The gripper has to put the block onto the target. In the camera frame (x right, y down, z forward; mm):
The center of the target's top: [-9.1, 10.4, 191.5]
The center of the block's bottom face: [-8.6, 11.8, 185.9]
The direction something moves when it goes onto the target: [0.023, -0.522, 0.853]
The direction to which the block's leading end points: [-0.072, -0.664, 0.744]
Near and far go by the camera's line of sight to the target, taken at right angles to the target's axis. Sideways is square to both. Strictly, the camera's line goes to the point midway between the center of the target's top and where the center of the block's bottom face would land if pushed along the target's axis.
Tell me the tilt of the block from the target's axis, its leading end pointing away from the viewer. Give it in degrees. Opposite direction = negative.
-10
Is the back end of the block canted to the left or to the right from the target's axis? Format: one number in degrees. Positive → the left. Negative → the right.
-7
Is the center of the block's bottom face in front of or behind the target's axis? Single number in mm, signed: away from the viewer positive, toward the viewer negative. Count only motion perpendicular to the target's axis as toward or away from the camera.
-1.8
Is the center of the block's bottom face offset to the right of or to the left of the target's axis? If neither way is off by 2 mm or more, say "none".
none
